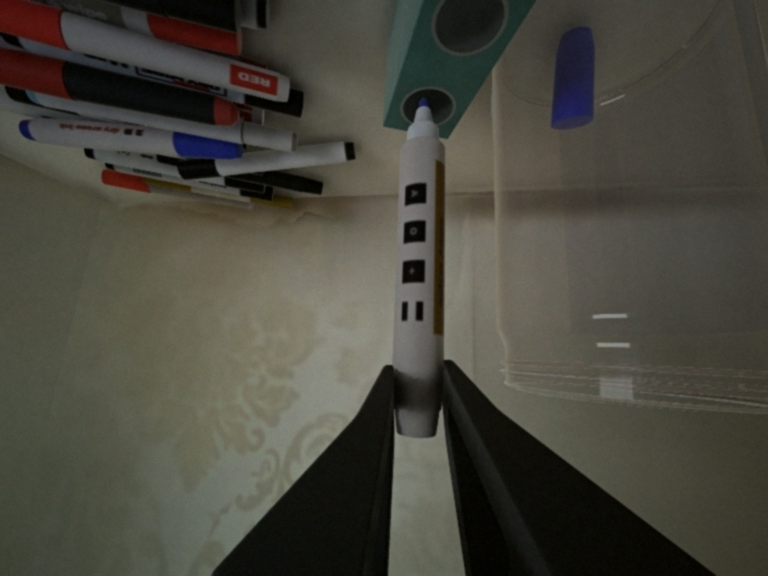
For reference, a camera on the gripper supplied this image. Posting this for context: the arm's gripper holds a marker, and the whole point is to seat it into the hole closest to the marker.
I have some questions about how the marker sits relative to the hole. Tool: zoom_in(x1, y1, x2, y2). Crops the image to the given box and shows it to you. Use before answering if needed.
zoom_in(240, 0, 540, 300)
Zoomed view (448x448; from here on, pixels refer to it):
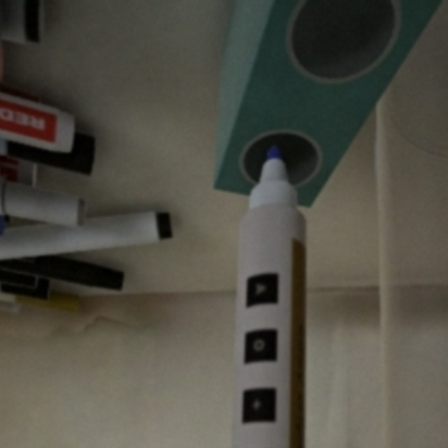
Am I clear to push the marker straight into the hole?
Not yet. Shift the marker 1.7 mm right and 12.1 mm away from the camera. Then guide it straight in.
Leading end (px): [274, 147]
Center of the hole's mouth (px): [280, 162]
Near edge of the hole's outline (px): [281, 133]
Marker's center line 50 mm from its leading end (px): [270, 320]
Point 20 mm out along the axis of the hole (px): [278, 222]
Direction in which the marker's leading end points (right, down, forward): [0.04, -0.98, 0.21]
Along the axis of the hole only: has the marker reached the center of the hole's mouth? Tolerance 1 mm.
No
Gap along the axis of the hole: 5.6 mm
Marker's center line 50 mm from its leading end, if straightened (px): [269, 320]
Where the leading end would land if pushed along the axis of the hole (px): [275, 129]
